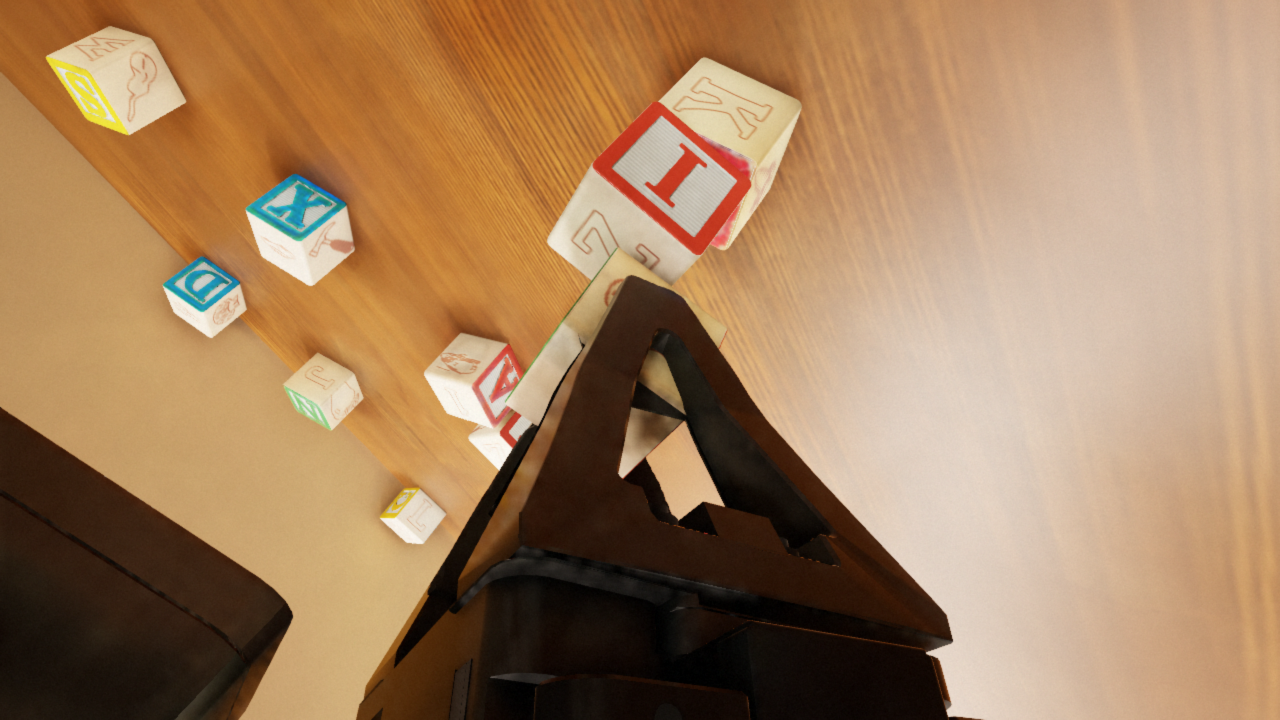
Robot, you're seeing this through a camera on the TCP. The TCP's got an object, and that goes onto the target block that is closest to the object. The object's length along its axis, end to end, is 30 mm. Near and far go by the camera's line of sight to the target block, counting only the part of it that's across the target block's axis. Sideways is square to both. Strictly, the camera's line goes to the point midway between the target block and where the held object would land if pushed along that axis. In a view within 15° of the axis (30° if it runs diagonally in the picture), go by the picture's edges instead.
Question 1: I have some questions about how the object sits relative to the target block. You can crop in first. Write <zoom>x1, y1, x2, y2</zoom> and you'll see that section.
<zoom>490, 70, 910, 490</zoom>
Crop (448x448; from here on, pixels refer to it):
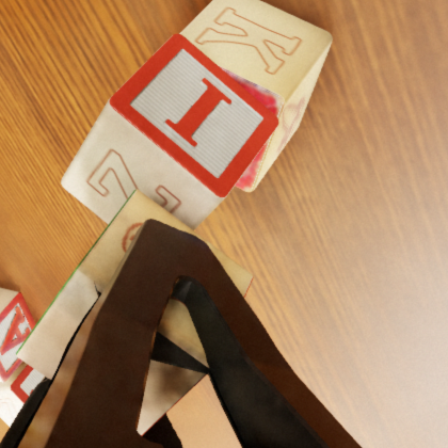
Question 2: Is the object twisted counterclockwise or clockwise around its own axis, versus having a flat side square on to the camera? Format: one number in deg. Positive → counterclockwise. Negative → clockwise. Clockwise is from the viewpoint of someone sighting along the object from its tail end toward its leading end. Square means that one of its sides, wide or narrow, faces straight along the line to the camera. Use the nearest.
-7
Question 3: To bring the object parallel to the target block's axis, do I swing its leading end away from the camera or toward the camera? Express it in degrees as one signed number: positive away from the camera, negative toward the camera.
-14
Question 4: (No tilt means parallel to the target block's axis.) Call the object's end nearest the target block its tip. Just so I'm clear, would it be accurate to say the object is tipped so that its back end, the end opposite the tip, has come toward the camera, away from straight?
Yes
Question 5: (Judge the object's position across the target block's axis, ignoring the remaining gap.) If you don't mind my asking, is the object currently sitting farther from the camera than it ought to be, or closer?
farther
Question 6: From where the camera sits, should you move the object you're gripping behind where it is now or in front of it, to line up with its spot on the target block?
In front
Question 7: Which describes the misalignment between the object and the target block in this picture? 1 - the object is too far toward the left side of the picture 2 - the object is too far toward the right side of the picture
2
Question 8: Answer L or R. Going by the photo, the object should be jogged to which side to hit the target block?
L
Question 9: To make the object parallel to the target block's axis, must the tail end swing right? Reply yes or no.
No
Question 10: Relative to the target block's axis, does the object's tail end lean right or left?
Right
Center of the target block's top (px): (134, 191)
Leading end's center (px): (161, 272)
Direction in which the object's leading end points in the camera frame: [0.33, -0.59, 0.74]
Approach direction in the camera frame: [0.48, -0.67, 0.56]
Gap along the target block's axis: 6.1 mm
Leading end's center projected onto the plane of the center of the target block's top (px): (174, 254)
